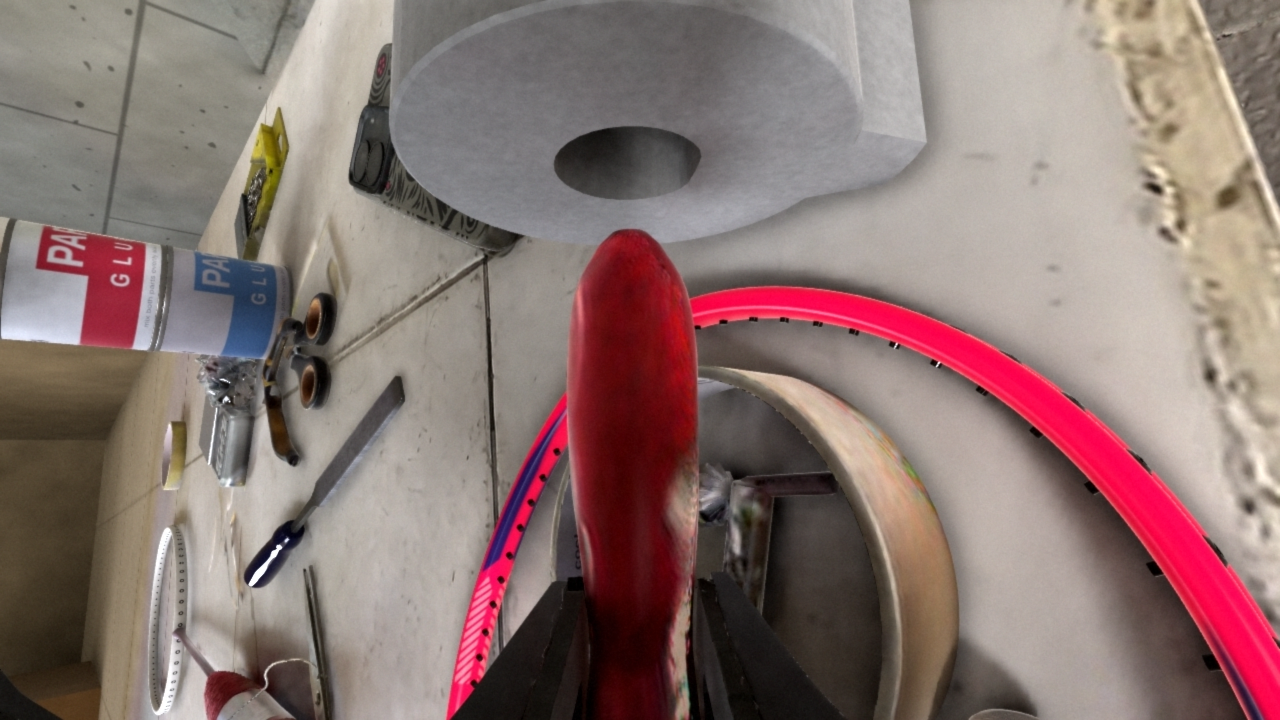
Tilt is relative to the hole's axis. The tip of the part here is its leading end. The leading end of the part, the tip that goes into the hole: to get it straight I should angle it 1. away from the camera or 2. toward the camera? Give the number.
1

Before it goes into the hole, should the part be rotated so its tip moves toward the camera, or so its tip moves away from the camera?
It should be rotated so its tip moves away from the camera.

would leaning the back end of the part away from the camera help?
no

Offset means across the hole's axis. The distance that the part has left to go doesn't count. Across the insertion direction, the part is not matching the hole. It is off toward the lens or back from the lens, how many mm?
Toward the lens, 5.9 mm.

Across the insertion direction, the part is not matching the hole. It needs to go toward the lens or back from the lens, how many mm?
Back from the lens, 5.9 mm.

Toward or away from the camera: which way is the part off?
Toward the camera
